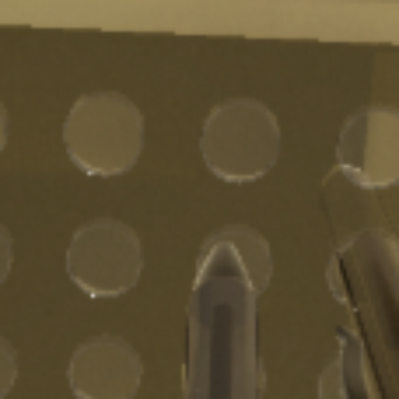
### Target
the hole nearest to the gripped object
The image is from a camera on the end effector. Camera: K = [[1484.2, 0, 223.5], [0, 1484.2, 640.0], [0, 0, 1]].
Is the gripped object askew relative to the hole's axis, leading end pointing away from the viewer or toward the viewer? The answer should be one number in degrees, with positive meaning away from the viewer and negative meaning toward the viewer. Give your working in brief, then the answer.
If it were straight, the gripped object would be seen about 20° from end-on
It's seen about 31° from end-on
Its rear end leans 31 - 20 = 11° away from the viewer, so its leading end points toward the viewer
Answer: -11
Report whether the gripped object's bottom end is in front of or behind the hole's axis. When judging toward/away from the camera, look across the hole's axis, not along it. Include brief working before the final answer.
Leading end at (224, 248), hole at (234, 268)
Gap along the axis ≈ 2.6 mm
Pushed straight in, it lands at (224, 243)
Its miss has a component of 24.6 px toward the viewer
Scale that way ≈ 6.24 px/mm
Offset = 24.6 / 6.24 = 3.9 mm
Answer: In front
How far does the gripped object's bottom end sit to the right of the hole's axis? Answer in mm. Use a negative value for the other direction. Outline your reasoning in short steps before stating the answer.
Leading end at (224, 248), hole at (234, 268)
Gap along the axis ≈ 2.6 mm
Pushed straight in, it lands at (224, 243)
Its miss has a component of 11.2 px to the left
Scale that way ≈ 6.43 px/mm
Offset = 11.2 / 6.43 = 1.7 mm
Answer: -1.7
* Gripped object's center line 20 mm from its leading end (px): (222, 323)
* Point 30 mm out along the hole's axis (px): (229, 345)
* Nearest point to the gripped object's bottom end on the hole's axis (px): (234, 274)
